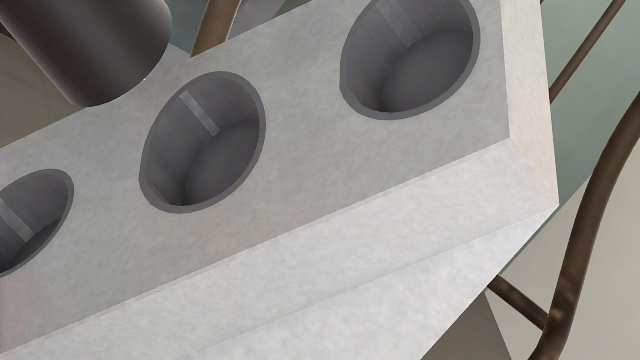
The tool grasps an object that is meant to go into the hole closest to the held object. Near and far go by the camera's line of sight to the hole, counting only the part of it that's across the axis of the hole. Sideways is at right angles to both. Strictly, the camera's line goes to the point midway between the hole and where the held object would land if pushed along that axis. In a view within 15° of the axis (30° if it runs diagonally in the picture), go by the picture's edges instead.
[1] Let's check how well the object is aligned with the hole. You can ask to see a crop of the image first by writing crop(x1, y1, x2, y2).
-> crop(0, 0, 360, 360)
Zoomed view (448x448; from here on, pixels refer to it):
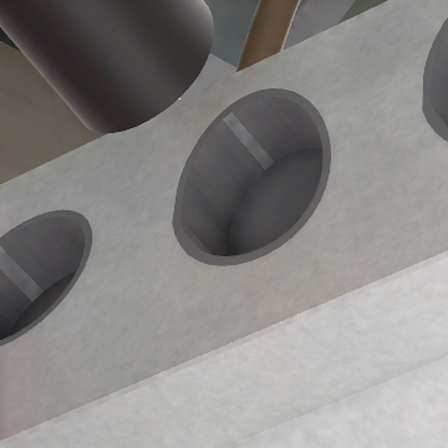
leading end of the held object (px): (151, 64)
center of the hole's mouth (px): (252, 173)
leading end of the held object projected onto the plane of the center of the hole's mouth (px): (229, 155)
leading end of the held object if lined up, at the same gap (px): (173, 81)
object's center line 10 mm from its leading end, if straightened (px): (119, 27)

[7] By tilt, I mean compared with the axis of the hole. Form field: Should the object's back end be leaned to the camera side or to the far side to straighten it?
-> The back end should be leaned 7° to the camera side.

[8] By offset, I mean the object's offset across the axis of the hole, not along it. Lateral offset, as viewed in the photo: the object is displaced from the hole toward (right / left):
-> Left

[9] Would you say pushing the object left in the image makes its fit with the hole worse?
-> Yes

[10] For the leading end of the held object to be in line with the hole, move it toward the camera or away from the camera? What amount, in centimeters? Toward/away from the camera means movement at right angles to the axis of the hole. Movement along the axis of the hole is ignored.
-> 1.0 cm toward

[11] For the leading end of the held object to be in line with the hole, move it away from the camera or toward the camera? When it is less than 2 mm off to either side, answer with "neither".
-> toward
